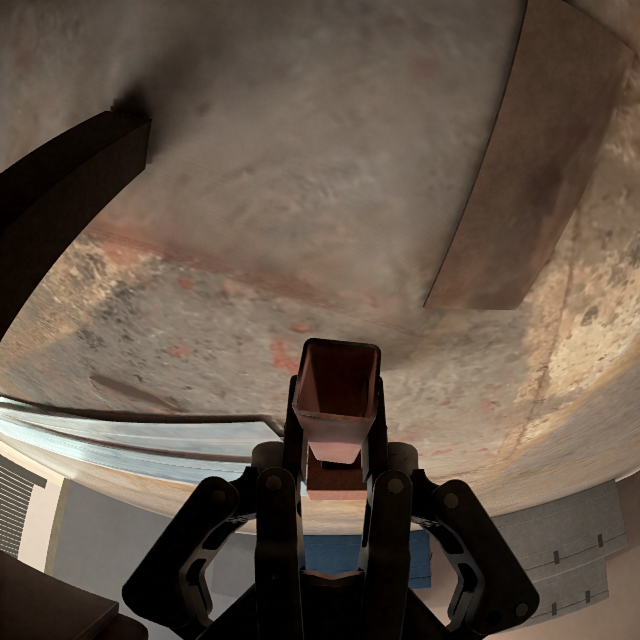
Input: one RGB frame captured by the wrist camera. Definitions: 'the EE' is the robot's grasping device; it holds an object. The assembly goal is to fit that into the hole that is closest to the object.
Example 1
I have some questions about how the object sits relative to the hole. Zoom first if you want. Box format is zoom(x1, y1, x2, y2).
zoom(220, 320, 400, 500)
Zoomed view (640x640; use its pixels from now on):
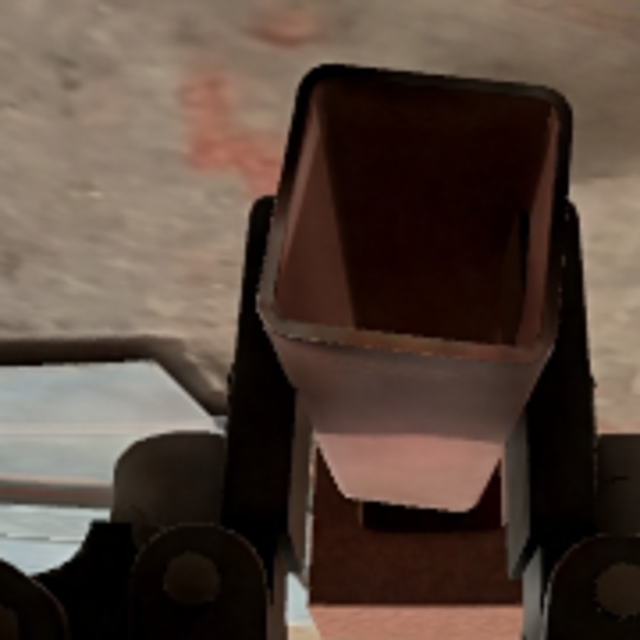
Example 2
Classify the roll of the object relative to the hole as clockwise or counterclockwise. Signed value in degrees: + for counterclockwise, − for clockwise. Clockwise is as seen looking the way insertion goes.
-7
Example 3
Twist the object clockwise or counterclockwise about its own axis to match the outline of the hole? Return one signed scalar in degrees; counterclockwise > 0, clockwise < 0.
+7
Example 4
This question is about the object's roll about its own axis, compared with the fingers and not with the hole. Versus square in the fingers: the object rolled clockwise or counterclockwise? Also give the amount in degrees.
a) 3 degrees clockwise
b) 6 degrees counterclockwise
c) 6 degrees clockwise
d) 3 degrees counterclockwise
c
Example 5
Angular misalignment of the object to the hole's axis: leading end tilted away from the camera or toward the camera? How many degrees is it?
Away, 10 degrees
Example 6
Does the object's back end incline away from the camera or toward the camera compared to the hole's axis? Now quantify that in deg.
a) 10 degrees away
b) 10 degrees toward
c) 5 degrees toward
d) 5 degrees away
b
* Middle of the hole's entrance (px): (433, 460)
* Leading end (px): (415, 434)
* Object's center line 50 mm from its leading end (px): (417, 368)
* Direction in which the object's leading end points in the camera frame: [0.04, 0.53, 0.85]
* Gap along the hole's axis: 14 mm
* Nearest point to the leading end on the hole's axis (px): (434, 434)
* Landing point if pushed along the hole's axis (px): (415, 460)
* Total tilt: 10 degrees
